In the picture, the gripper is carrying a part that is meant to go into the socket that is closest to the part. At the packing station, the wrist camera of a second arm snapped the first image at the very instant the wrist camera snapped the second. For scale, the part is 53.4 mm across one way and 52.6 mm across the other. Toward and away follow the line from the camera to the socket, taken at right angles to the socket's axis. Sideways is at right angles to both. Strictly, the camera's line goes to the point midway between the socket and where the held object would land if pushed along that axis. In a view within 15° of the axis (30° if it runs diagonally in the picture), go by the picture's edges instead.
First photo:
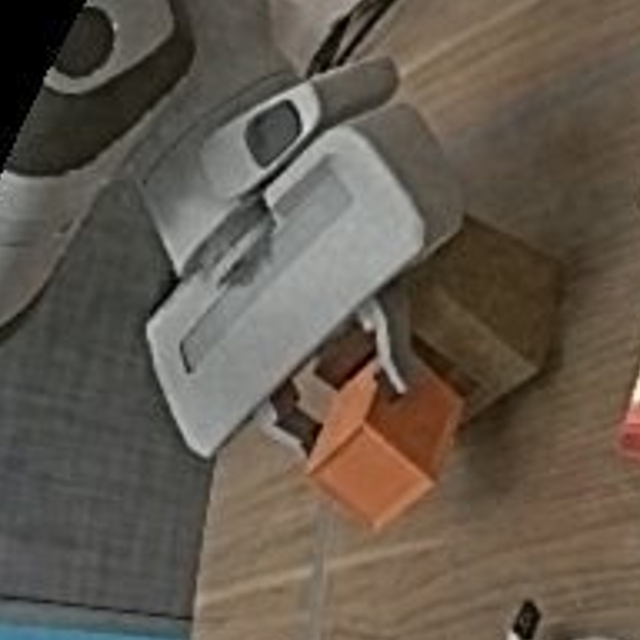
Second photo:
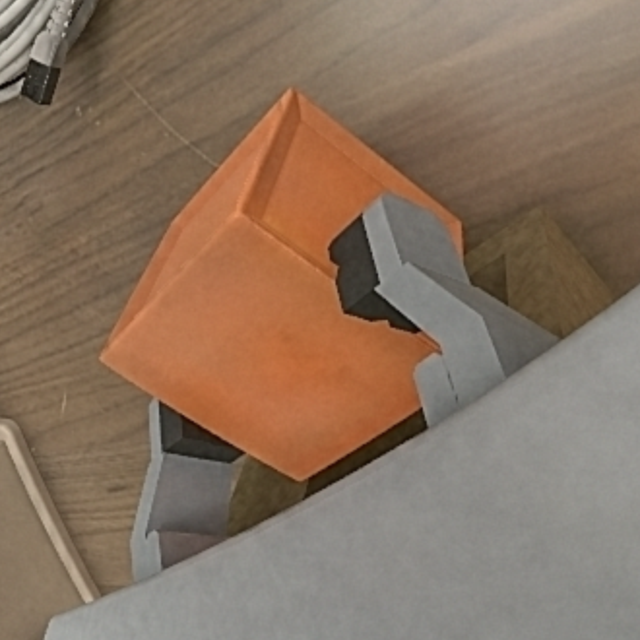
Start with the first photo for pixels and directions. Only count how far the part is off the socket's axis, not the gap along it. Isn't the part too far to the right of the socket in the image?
No
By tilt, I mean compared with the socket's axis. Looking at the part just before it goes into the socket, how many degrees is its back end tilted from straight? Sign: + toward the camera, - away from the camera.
+9°
